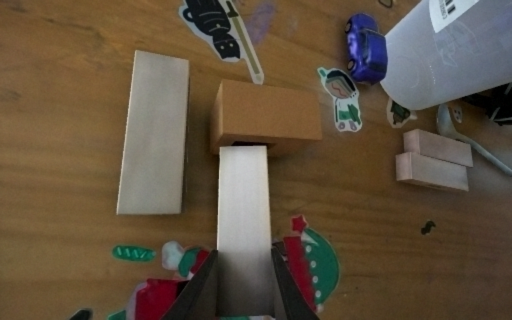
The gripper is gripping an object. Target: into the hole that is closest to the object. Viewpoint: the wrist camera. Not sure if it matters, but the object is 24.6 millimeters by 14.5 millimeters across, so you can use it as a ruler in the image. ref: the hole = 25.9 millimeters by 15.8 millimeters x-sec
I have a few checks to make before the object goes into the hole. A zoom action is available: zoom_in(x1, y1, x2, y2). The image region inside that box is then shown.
zoom_in(100, 70, 350, 320)
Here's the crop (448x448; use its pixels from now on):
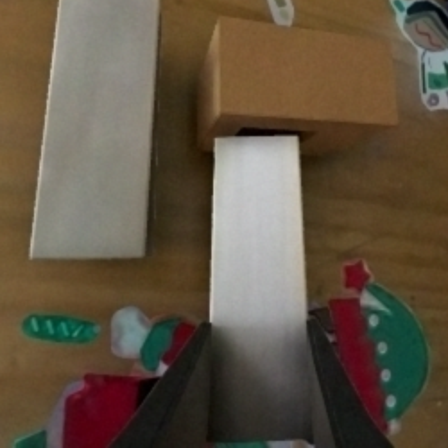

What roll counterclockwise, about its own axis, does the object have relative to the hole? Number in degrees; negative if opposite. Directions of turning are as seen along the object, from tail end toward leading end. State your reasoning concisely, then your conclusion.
Across its leading end, its midline runs from (217, 145) to (297, 143)
Matched to the hole, that would run from (217, 140) to (294, 148)
So it's rolled about 17° counterclockwise
=> +17

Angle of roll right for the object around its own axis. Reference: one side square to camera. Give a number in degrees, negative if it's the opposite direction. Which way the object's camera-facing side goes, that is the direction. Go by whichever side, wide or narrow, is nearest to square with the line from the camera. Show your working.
Across its leading end, its midline runs from (217, 145) to (297, 143)
Square to the camera, that would run from (217, 145) to (297, 144)
So it's rolled about 1° left
=> -1

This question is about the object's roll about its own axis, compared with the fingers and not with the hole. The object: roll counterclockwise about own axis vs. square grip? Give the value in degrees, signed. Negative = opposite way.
-1

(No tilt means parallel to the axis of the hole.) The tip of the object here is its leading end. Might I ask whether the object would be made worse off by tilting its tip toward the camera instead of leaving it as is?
No

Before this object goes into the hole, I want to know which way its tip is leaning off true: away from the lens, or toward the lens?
Away from the lens

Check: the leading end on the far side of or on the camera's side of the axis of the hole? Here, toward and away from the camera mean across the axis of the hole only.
Camera's side
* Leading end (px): (257, 144)
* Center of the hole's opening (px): (274, 135)
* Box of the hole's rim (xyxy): [231, 127, 319, 143]
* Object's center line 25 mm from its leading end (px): (258, 225)
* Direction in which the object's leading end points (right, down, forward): [-0.03, -0.94, 0.34]
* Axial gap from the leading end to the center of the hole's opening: 5.0 mm
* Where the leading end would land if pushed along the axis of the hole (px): (257, 129)
